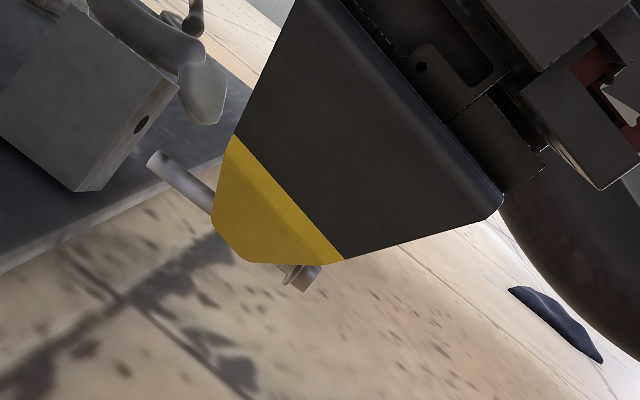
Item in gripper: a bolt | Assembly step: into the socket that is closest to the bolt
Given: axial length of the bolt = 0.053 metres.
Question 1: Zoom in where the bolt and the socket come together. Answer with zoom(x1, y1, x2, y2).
zoom(70, 90, 240, 260)
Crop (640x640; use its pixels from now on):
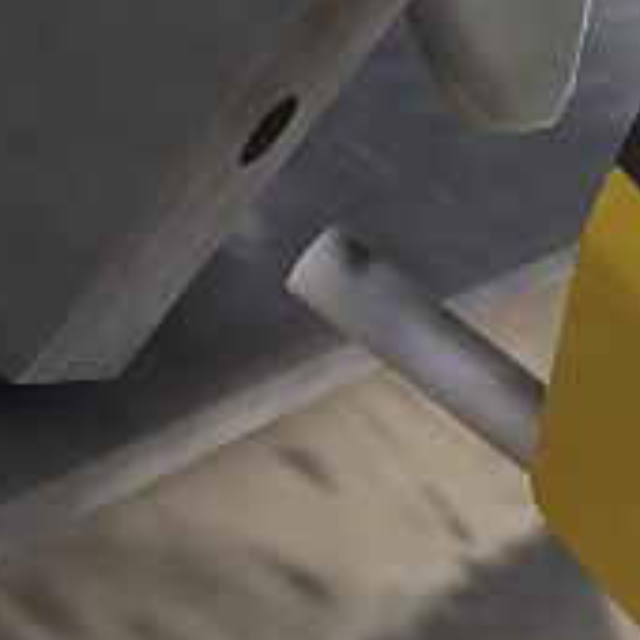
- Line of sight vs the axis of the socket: 76°
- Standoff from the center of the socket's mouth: 9.4 mm
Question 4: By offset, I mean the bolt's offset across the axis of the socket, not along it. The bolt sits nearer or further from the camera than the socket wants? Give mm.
Nearer, 5.9 mm.
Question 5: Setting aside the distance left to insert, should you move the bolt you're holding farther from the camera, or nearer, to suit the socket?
Farther
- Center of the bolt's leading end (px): (313, 256)
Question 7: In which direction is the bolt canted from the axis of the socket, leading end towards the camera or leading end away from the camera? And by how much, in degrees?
Towards, 1°
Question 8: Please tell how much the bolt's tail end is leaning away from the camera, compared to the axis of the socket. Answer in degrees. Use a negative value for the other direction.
1
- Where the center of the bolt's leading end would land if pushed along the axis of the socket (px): (206, 173)
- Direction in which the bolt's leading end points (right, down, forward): [-0.79, -0.61, -0.04]
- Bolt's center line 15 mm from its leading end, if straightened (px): (483, 389)
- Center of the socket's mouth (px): (268, 131)
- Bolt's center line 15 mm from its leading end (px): (484, 388)
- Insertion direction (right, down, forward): [-0.79, -0.62, -0.02]
